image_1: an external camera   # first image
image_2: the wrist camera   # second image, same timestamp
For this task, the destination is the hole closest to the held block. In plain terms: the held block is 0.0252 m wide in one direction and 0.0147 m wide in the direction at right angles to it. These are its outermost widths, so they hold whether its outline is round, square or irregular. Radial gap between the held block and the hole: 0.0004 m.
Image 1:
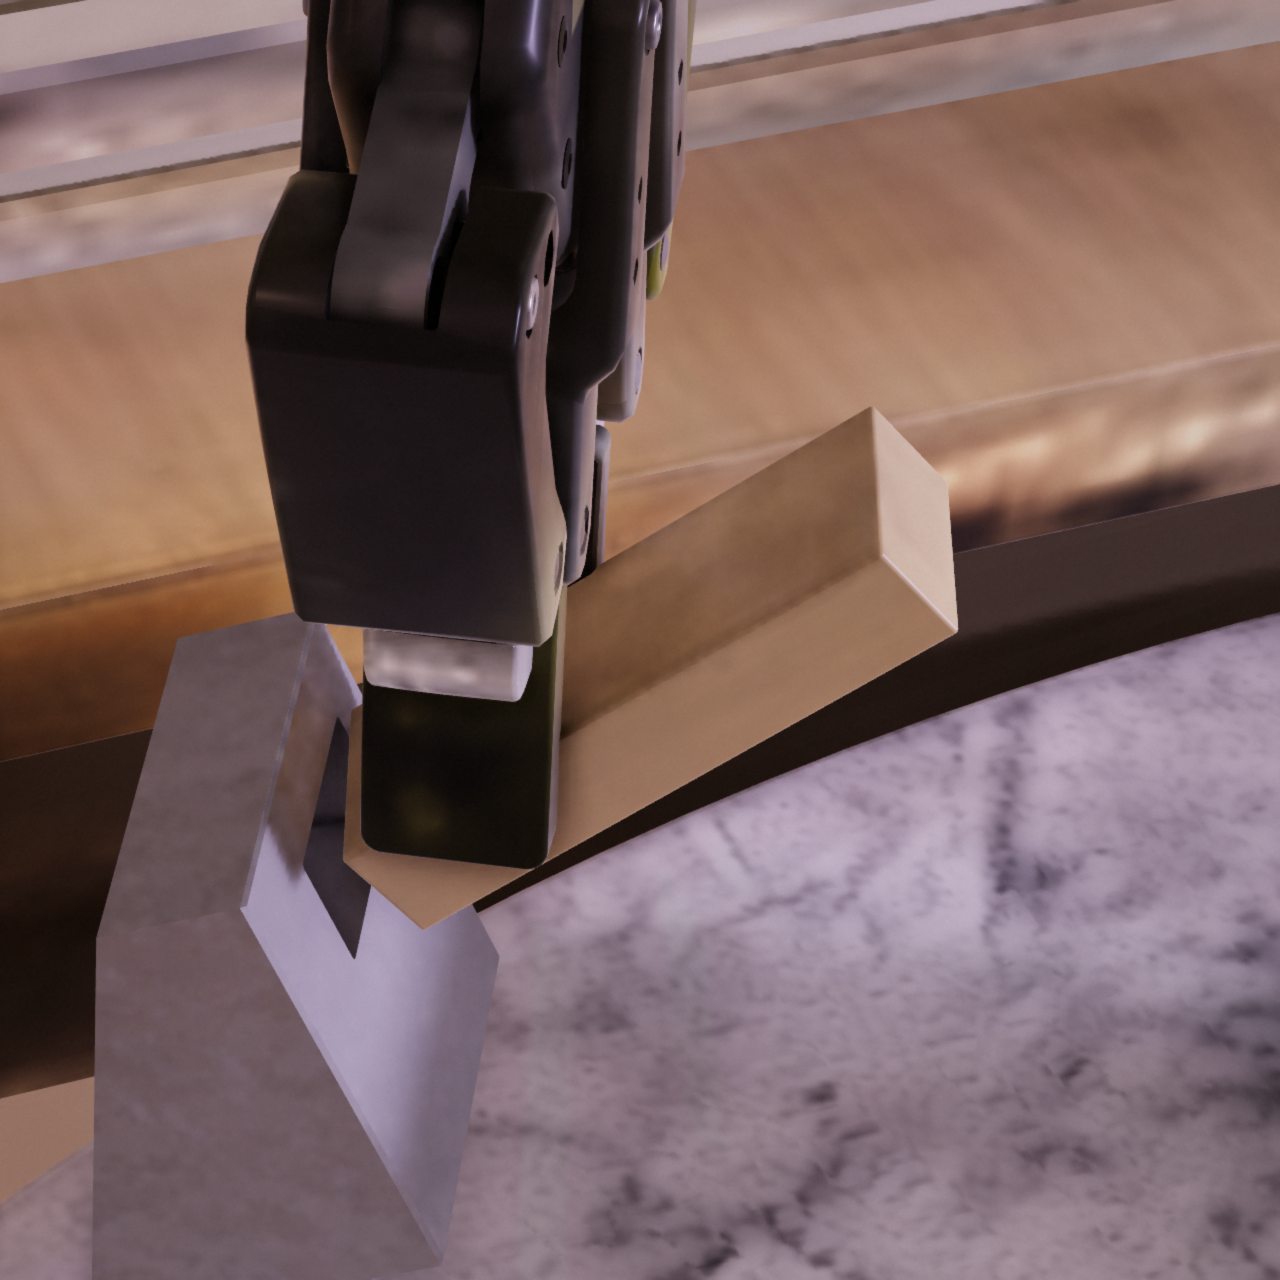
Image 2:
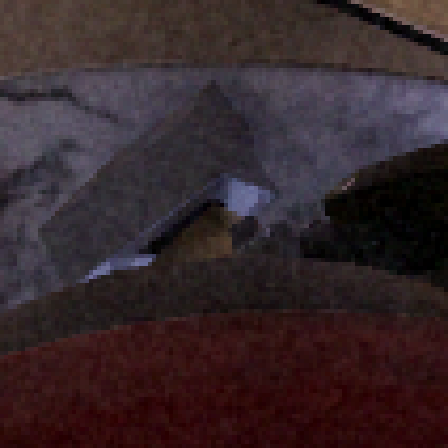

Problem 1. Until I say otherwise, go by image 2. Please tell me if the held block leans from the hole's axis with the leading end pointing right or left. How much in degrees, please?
Right, 1 deg

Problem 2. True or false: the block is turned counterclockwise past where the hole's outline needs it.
True

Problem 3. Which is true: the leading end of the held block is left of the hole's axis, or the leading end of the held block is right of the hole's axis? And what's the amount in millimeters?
Right, 2 mm

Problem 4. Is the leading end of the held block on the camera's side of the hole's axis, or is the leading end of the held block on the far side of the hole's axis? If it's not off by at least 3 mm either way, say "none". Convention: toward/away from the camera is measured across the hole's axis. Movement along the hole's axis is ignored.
none

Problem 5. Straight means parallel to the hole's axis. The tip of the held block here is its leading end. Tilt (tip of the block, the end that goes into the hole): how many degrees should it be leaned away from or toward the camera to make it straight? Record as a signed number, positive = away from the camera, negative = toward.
-17°
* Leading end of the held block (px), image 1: (385, 820)
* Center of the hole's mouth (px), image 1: (346, 837)
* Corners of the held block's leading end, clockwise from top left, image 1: (348, 709), (428, 780), (422, 933), (340, 861)
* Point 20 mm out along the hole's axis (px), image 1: (505, 803)
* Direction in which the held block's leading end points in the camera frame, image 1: [-0.79, 0.46, 0.41]
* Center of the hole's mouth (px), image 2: (181, 228)
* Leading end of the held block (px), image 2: (195, 240)
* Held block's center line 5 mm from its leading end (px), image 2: (203, 255)
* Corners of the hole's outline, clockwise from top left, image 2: (132, 255), (209, 198), (228, 203), (155, 256)
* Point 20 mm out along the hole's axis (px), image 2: (220, 295)
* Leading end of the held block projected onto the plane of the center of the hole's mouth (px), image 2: (186, 225)
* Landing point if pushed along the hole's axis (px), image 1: (348, 828)

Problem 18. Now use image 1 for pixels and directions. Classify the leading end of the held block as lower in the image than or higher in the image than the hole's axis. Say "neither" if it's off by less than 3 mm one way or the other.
neither

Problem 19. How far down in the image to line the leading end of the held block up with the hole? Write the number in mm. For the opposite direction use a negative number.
+1
